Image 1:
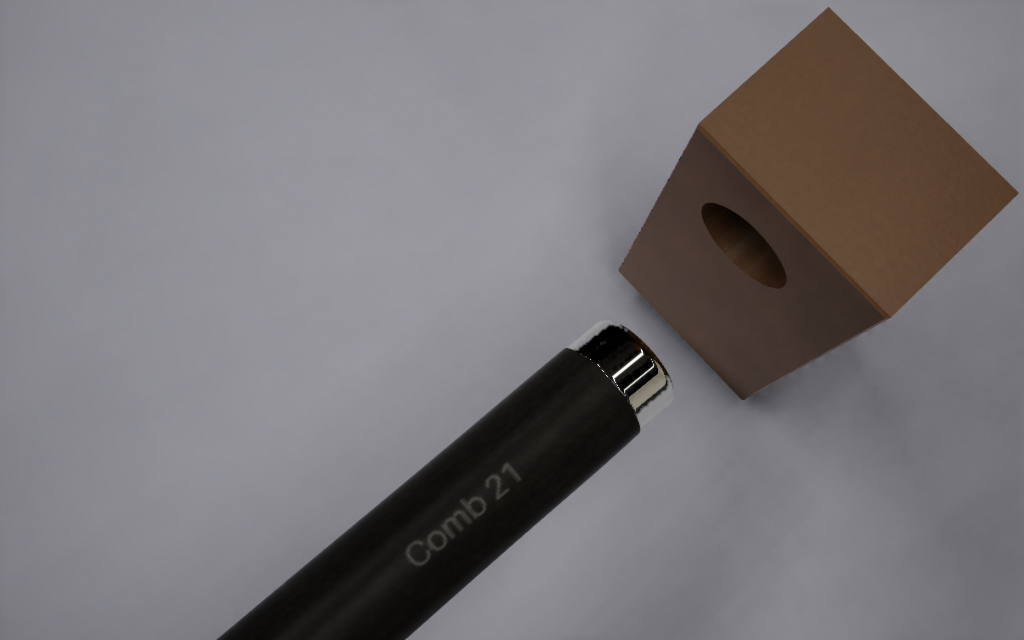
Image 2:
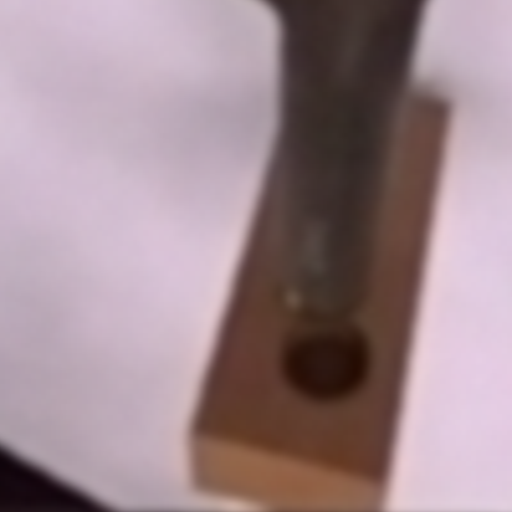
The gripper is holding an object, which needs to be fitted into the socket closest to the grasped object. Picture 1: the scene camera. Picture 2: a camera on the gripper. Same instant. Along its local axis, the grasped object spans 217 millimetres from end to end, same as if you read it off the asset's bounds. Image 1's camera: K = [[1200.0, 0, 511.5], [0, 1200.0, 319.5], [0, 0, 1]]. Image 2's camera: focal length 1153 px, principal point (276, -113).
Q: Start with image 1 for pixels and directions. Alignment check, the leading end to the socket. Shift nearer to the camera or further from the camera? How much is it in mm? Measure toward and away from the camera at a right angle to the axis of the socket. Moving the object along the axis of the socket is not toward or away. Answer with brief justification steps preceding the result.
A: Image 1: leading end at (640, 357), socket at (743, 245)
Image 2: leading end at (322, 280), socket at (324, 355)
Let g be the gap along the axis, d the offset away from image 1's camera, and s the offset downward in image 1
s ≈ 2.0 mm
In image 1 it looks 25.3 mm out along the axis: 0.94 g + 0.34 d = 25.3
In image 2 it looks 13.6 mm out along the axis: 0.42 g + 0.89 d + 0.15 s = 13.6
Solving: g = 25.9 mm, d = 2.7 mm
Answer: nearer, 2.7 mm

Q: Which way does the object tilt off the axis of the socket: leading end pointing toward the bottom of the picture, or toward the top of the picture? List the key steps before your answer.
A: Leading end at (640, 357)
50 mm back along its center line: (413, 552)
If it were straight, that would be at (420, 562)
The difference has a component of 12.2 px toward the top of the picture
At about 6.27 px/mm, that's 12.2 / 6.27 = 1.9 mm
Its tail end leans asin(1.9 / 50) = 2° that way, so its leading end points toward the bottom of the picture
Answer: down

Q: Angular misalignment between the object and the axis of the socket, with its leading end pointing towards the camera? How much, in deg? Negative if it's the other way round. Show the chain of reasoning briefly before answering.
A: If it were straight, the object would be seen about 77° from end-on
It's seen about 70° from end-on
Its tail end leans 77 - 70 = 7° nearer to the camera, so its leading end points further from the camera
Answer: -7

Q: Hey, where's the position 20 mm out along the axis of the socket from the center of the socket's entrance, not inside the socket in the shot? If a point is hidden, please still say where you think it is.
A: (659, 323)

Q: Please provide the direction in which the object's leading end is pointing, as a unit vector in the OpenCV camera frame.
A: [0.75, -0.61, 0.28]

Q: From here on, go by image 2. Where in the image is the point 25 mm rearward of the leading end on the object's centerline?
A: (328, 228)

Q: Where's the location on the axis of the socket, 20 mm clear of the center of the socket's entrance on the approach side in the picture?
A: (328, 309)

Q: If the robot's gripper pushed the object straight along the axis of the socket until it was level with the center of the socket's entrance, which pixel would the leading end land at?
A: (318, 341)

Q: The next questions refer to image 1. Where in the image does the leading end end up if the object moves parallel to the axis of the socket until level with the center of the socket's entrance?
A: (747, 258)

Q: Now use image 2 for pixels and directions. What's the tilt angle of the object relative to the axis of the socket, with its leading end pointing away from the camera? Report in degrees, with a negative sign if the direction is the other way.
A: +7
